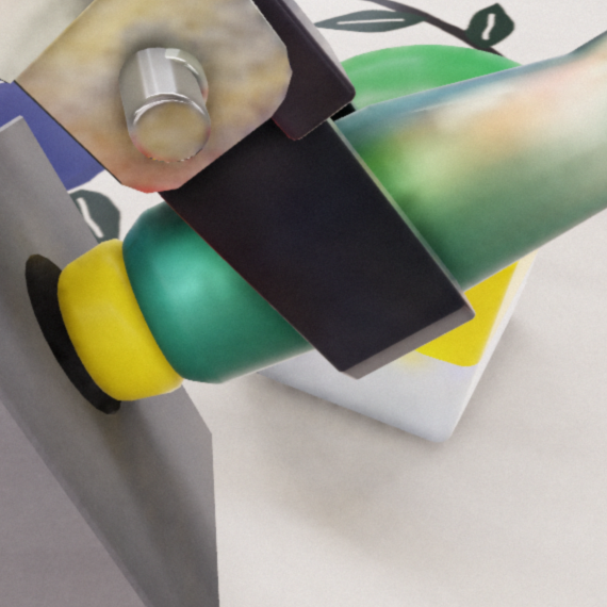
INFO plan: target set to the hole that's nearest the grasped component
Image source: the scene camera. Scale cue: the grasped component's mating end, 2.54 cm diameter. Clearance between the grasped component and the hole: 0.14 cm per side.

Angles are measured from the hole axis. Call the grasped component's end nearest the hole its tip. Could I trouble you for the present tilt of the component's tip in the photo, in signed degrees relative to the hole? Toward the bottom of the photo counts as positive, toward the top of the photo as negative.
-3°
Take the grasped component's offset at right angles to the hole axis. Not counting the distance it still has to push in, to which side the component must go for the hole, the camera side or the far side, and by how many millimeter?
To the camera side, 1.0 mm.
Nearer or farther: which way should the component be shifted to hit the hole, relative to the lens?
Nearer
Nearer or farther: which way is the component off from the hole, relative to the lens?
Farther
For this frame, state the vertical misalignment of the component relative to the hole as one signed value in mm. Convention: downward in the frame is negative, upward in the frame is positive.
-1.5 mm
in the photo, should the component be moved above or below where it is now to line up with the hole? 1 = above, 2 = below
1
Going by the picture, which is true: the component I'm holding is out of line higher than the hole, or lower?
lower
